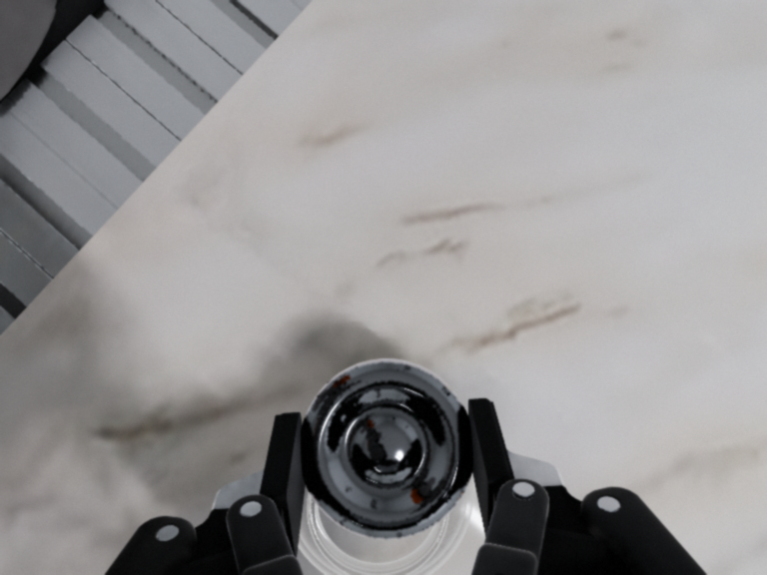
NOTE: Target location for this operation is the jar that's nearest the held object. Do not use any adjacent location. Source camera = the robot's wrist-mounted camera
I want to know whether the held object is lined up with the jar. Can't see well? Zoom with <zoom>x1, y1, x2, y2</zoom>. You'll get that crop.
<zoom>270, 135, 710, 575</zoom>
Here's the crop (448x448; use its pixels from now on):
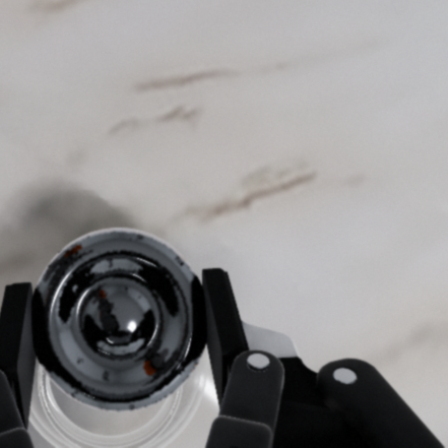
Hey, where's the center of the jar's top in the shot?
(110, 381)
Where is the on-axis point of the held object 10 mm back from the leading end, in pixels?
(119, 318)
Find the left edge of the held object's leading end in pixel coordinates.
(31, 315)
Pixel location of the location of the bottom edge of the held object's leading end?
(119, 406)
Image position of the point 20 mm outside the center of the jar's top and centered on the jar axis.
(110, 394)
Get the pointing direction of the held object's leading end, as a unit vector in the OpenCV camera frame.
[0.00, 0.13, 0.99]
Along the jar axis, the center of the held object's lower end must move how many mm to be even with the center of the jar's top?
Hard to tell when looking along the axis: about 7 to 33 mm. A look from the side would help.
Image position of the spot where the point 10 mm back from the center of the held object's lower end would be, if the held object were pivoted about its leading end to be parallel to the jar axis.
(119, 319)
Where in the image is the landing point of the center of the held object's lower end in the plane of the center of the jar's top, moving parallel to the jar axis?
(118, 308)
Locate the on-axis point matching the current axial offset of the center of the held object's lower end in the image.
(110, 396)
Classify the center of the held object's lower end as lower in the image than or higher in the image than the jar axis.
higher
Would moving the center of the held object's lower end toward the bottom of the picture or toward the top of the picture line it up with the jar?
down
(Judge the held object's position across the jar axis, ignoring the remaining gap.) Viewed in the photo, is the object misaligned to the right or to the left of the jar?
Right
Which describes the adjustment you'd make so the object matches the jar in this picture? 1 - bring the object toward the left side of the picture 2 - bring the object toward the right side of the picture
1
